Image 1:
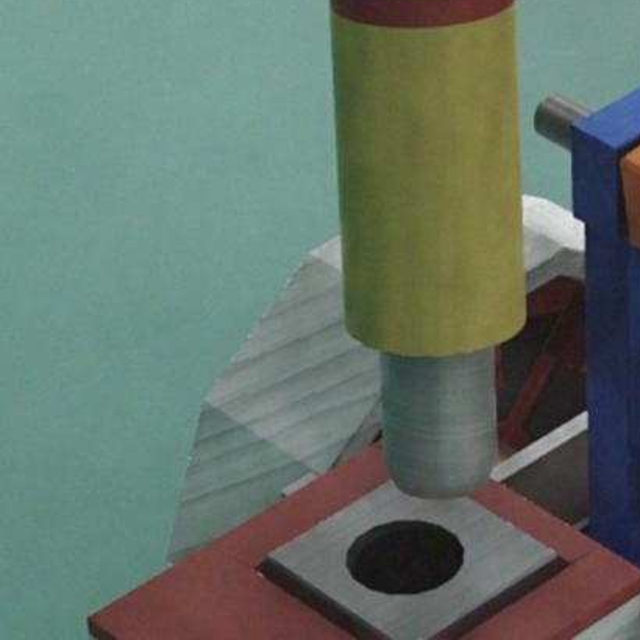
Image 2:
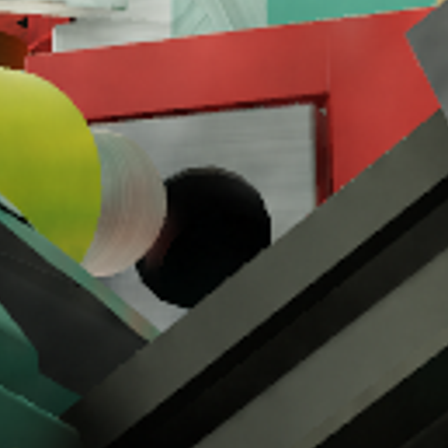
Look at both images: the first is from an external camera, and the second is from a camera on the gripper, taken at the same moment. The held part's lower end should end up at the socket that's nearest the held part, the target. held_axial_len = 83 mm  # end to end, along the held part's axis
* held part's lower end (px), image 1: (441, 480)
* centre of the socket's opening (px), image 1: (405, 557)
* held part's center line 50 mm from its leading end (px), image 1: (426, 95)
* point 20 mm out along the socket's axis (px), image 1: (398, 429)
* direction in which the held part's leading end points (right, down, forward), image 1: [0.04, 0.93, 0.37]
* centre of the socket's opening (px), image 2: (200, 237)
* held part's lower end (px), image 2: (114, 205)
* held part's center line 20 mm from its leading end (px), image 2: (5, 192)
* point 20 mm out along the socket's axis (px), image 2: (130, 186)
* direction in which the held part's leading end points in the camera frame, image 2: [0.53, 0.08, 0.85]
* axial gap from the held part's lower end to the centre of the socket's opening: 10 mm
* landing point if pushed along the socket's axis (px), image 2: (149, 228)
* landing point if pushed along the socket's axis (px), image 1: (444, 541)
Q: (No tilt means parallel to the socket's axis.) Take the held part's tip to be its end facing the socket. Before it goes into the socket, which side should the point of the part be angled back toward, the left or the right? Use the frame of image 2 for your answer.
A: It should be angled back toward the left.
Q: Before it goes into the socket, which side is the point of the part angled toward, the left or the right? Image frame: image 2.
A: It's angled toward the right.
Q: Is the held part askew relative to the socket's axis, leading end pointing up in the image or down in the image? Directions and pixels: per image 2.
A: up
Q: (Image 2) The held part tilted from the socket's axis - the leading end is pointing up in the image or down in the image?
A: up
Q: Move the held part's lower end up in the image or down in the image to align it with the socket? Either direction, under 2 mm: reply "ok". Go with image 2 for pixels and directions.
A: ok
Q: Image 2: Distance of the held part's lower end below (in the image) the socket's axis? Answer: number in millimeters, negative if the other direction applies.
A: -1
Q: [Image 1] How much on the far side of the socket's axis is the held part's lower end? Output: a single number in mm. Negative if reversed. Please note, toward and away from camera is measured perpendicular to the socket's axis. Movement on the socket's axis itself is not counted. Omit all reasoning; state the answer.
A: 3
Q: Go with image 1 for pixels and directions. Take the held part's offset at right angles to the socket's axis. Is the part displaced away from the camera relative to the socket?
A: Yes
